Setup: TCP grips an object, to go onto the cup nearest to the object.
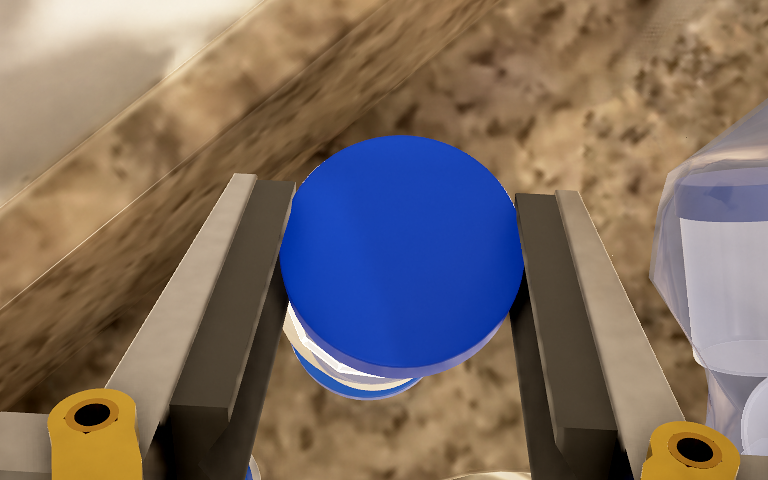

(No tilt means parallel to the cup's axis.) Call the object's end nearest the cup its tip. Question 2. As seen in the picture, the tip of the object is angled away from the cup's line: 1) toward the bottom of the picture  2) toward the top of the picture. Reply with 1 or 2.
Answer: 1
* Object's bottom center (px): [400, 262]
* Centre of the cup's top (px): [372, 286]
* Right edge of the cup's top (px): [461, 286]
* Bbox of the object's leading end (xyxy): [283, 155, 516, 378]
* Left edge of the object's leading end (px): [283, 262]
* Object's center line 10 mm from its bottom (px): [402, 246]
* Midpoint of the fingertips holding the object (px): [403, 229]
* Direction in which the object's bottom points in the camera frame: [-0.01, 0.32, 0.95]
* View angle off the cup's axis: 10 deg
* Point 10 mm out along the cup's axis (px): [372, 277]
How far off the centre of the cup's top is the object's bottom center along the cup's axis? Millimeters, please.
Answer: Unclear from nearly end-on: about 8 to 29 mm. A side view would help.
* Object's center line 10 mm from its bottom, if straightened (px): [402, 251]
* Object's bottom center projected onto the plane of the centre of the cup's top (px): [397, 286]
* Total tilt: 6 deg
